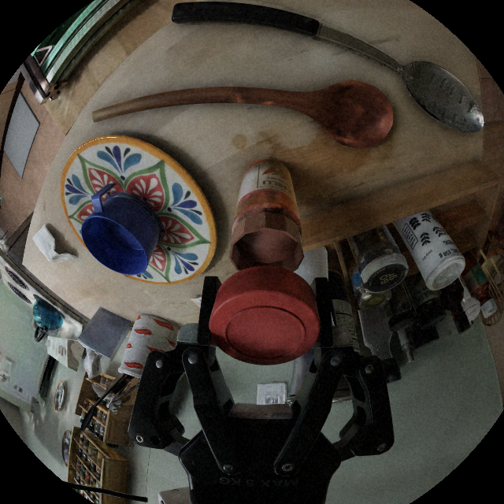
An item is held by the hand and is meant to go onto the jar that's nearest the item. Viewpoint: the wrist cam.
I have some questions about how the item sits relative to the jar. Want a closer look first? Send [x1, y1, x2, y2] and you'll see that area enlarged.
[170, 180, 340, 350]
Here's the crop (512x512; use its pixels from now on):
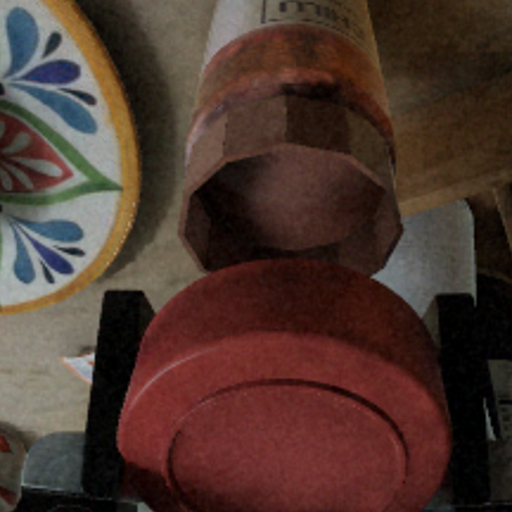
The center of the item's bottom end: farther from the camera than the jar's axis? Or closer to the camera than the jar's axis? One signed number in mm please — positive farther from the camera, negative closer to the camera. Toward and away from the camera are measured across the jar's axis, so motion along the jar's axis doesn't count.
2.5
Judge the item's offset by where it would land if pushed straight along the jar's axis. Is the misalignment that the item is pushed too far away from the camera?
Yes
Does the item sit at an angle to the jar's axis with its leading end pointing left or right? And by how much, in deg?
right, 1°
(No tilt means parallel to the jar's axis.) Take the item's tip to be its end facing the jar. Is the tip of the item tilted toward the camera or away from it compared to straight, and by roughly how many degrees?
Away from the camera, 20°
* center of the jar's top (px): (289, 233)
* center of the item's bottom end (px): (287, 390)
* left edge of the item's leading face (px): (137, 384)
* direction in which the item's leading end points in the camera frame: [0.08, -0.43, 0.90]
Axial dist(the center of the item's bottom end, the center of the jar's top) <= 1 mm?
no
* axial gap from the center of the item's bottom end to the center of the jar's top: 37.2 mm
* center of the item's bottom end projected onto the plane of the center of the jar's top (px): (289, 241)
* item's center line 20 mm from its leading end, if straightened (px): (284, 493)
